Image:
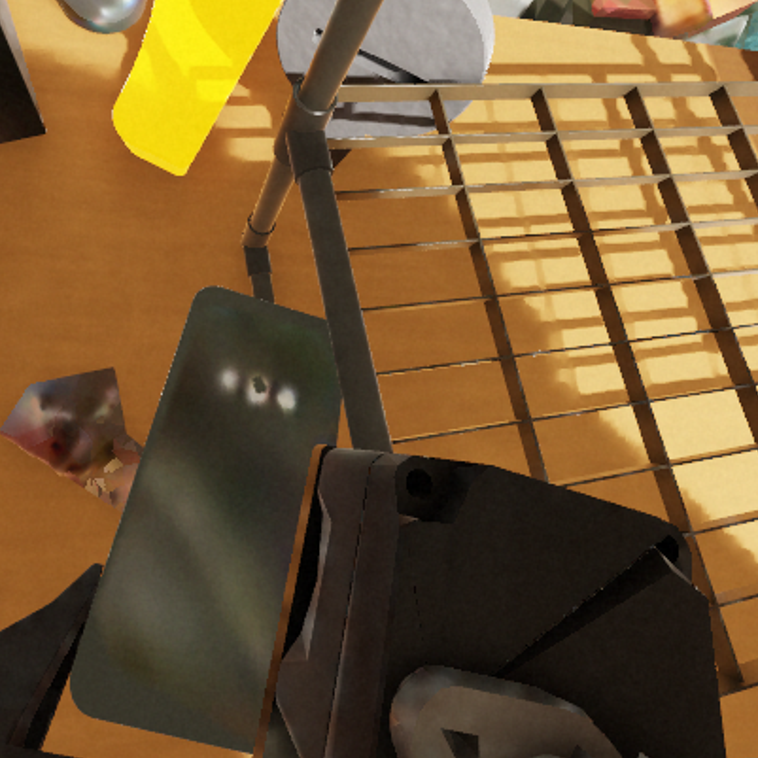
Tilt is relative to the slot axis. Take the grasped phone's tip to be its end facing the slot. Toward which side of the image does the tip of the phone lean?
Left

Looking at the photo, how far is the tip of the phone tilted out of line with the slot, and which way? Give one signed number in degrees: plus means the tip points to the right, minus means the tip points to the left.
-9.2°

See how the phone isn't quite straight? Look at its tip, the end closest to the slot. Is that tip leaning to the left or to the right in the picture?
Left

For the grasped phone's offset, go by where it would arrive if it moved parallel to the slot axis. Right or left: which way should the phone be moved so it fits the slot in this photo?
left

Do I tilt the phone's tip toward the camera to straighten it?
Yes.
